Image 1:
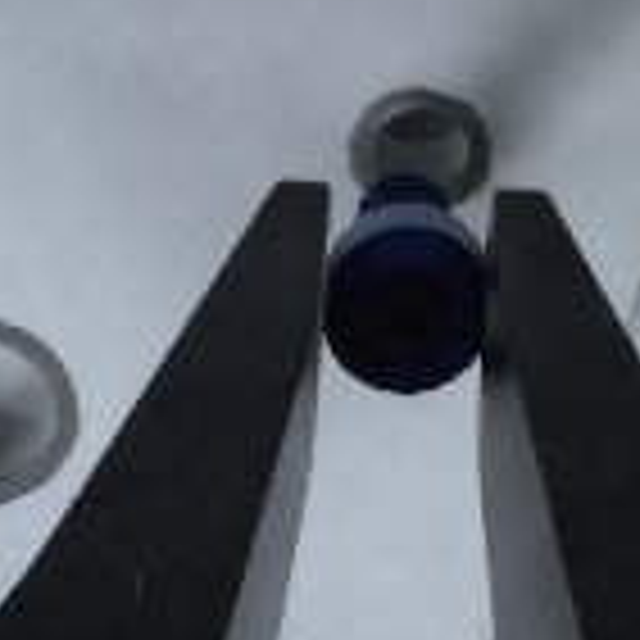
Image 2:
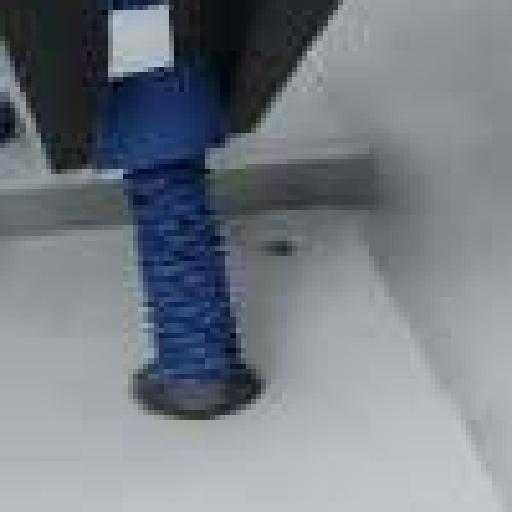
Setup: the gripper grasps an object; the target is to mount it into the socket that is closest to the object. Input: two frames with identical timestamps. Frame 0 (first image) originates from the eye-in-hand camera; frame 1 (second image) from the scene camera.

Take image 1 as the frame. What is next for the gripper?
Swing the object's rear end 18° farther from the camera, pivoting on its leading end. Move the object 0.0016 m right and 0.0043 m closer to the camera. Then push it straight in.
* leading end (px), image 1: (403, 218)
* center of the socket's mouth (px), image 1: (419, 152)
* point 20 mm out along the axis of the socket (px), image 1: (423, 279)
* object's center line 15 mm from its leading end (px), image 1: (405, 262)
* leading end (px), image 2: (200, 374)
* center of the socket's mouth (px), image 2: (195, 385)
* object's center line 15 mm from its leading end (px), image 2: (171, 215)
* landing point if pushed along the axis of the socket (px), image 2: (201, 409)
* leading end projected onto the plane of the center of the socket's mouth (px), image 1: (402, 195)
